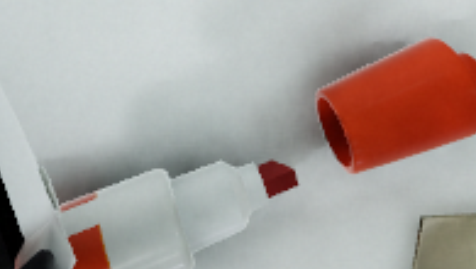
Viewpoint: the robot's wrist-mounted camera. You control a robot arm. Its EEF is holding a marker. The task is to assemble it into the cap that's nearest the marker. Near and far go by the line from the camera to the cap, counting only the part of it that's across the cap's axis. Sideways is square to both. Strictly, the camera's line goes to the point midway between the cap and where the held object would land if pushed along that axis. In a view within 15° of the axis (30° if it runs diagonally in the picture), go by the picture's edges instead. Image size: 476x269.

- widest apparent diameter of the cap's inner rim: 74 px
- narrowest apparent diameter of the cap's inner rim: 19 px
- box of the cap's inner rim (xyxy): [317, 97, 351, 166]
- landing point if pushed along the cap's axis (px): (339, 153)
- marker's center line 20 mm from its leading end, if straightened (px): (179, 220)
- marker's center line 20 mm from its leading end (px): (179, 220)
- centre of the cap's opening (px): (333, 131)
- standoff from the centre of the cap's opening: 9 mm
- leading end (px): (293, 172)
